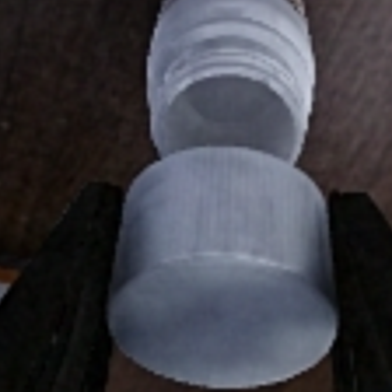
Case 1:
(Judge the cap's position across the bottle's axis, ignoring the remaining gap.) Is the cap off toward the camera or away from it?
away
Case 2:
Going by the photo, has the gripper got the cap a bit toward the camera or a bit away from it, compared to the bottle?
A bit away from the camera, 3.0 mm.
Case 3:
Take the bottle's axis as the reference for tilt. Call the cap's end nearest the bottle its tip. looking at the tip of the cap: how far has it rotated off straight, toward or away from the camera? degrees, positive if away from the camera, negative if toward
-12°
